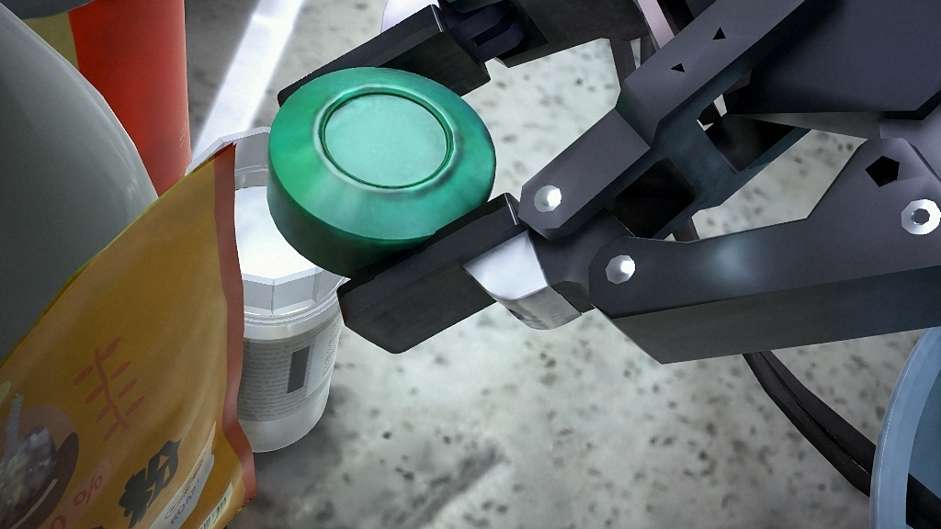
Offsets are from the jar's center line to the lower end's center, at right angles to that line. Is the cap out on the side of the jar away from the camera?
No
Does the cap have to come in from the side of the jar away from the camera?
No
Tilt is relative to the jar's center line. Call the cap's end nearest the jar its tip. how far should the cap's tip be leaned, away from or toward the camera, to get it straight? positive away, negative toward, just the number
+8°
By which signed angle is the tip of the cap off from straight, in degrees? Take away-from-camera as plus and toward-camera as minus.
-8°
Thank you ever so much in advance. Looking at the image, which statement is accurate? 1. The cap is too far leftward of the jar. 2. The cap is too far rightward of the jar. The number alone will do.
2
